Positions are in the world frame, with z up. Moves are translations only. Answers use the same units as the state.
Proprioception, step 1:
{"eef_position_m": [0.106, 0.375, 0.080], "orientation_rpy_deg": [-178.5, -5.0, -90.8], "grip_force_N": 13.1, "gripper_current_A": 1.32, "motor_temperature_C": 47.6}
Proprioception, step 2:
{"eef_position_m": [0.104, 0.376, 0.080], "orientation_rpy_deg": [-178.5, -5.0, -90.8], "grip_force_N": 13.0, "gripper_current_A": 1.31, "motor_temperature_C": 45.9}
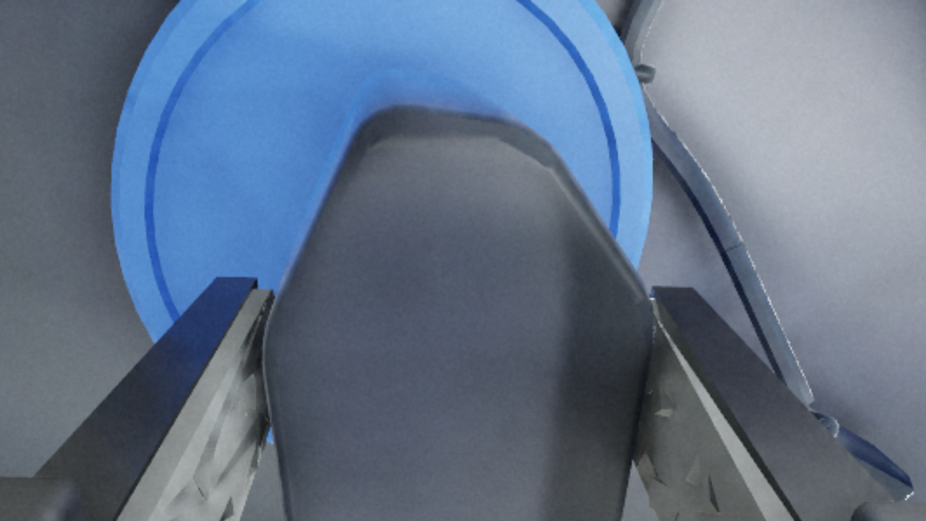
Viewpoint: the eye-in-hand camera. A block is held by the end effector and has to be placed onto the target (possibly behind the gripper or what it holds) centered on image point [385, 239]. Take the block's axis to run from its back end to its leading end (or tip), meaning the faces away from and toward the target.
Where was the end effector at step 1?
[0.106, 0.375, 0.080]

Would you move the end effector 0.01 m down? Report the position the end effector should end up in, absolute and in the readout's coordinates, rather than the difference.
[0.104, 0.376, 0.070]
